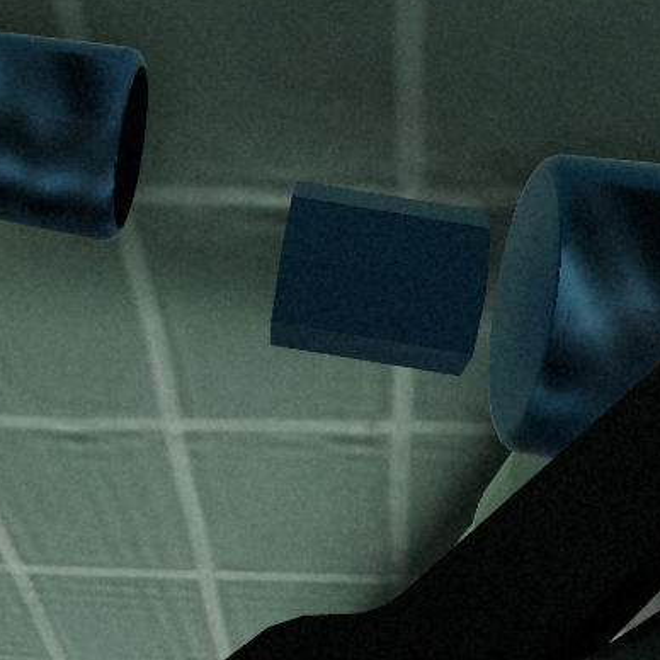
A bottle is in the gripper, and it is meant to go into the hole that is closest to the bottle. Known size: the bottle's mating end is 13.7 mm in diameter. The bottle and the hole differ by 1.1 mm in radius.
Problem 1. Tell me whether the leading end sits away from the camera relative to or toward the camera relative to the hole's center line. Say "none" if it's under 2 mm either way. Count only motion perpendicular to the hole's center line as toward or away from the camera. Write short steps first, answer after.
Leading end at [283, 262], hole at [131, 148]
Gap along the axis ≈ 16.1 mm
Pushed straight in, it lands at [100, 233]
Its miss has a component of 18.2 px toward the camera
Scale that way ≈ 1.7 px/mm
Offset = 18.2 / 1.7 = 10.7 mm
Answer: toward

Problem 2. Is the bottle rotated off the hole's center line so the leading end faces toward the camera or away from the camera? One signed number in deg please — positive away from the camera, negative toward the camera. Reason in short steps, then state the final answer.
If it were straight, the bottle would be seen about 92° from end-on
It's seen about 87° from end-on
Its rear end leans 92 - 87 = 5° toward the camera, so its leading end points away from the camera
Answer: 5
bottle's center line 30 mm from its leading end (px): [619, 315]
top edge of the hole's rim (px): [143, 66]
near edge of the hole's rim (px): [118, 141]
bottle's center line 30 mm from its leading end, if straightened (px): [610, 312]
